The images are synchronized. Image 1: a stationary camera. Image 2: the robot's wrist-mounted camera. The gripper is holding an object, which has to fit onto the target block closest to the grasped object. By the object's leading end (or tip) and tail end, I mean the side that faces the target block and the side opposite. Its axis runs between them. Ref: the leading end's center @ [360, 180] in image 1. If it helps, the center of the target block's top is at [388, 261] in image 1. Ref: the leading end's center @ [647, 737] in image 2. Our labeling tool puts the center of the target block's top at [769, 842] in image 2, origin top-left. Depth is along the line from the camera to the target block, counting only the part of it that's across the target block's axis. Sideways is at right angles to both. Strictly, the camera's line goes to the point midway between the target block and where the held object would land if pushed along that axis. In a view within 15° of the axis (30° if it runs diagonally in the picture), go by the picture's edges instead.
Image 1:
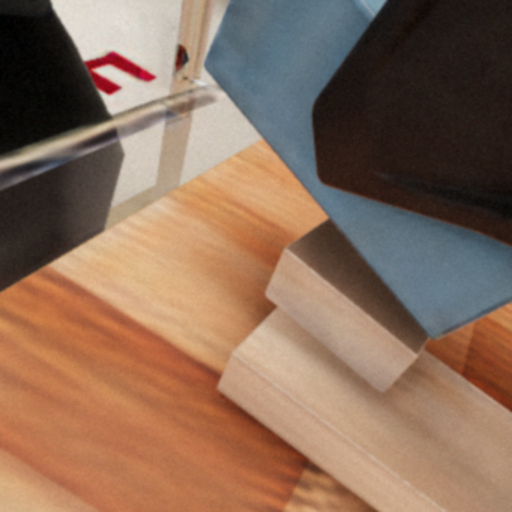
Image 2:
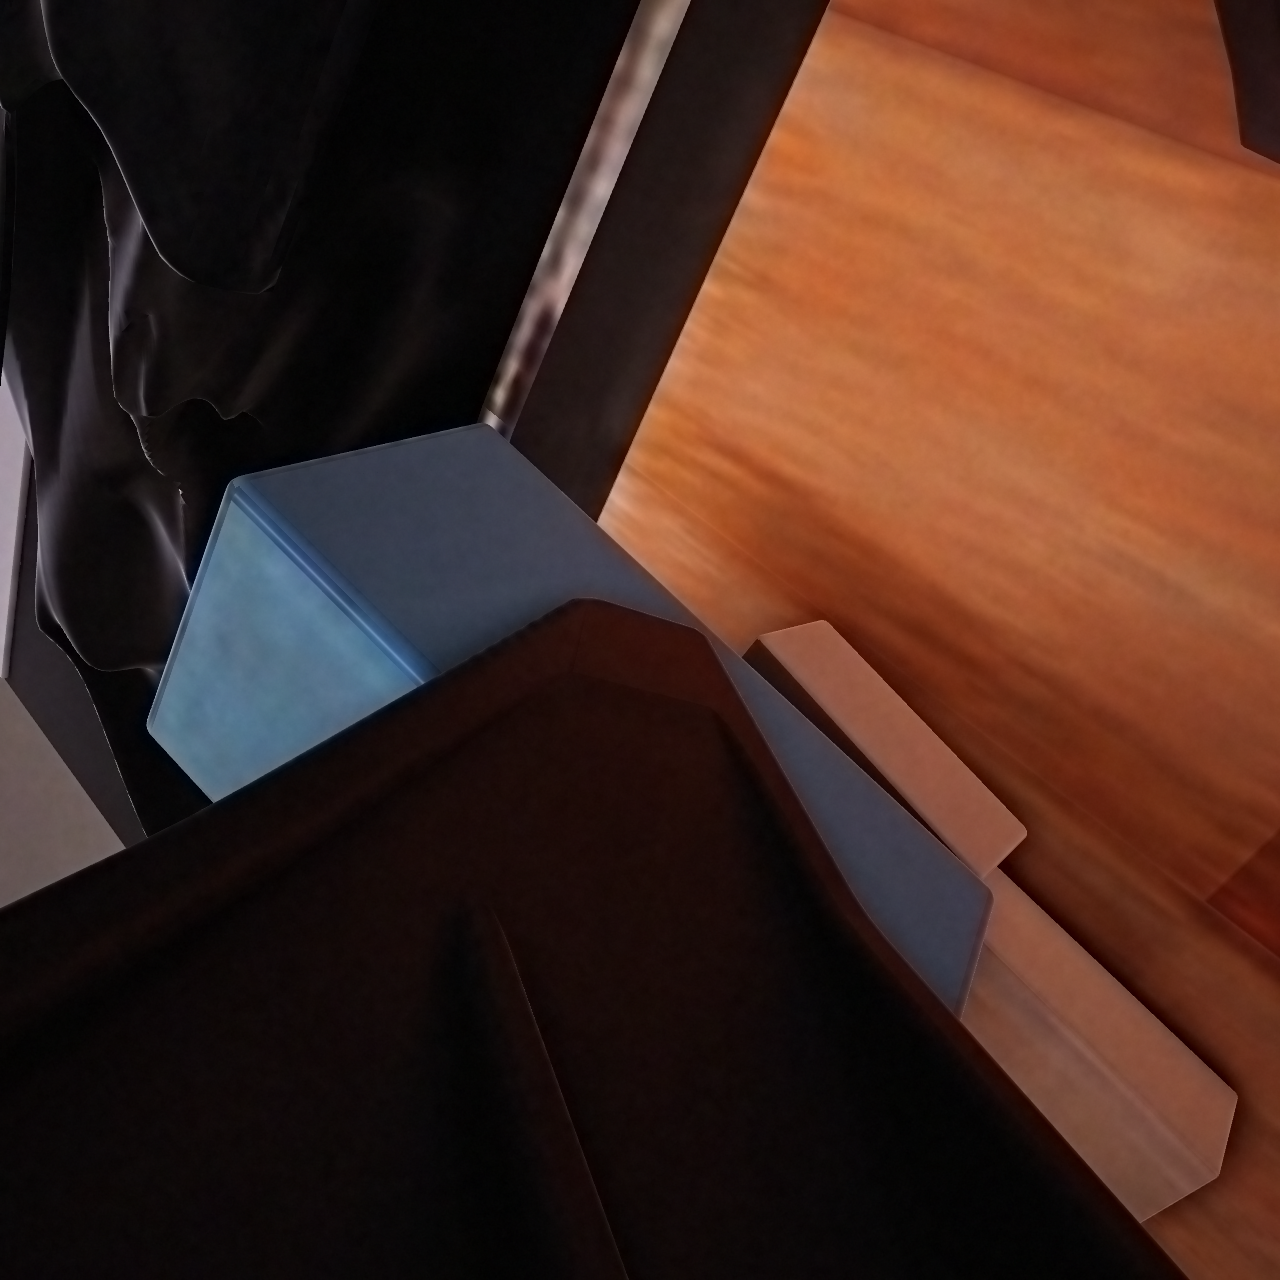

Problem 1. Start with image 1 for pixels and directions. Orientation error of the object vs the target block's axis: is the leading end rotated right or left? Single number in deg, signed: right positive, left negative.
-13
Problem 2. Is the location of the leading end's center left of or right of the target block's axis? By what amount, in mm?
Left, 13 mm
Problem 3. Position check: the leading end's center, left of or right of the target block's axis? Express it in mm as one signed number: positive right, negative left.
-13
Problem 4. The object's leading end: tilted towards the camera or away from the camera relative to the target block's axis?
Away
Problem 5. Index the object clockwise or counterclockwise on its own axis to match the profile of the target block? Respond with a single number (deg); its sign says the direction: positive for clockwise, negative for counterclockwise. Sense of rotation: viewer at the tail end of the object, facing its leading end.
-2
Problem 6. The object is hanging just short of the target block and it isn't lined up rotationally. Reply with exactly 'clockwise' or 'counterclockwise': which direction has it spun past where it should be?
clockwise
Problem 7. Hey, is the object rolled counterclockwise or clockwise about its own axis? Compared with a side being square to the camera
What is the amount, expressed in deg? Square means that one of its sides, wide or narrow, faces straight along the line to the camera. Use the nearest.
Clockwise, 10°
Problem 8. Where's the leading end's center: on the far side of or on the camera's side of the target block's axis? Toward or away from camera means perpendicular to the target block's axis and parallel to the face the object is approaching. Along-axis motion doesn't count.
Far side
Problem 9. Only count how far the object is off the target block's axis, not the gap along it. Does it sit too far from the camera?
Yes.
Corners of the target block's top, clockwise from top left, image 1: [281, 246], [366, 190], [473, 272], [419, 359]
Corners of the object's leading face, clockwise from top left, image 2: [486, 414], [1004, 893], [797, 1036], [380, 620]
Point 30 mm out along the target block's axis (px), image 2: [558, 967]
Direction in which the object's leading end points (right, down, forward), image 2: [0.48, -0.32, 0.82]
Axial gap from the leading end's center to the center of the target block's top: 9 mm
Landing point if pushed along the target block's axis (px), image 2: [700, 719]
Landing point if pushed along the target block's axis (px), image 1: [343, 212]
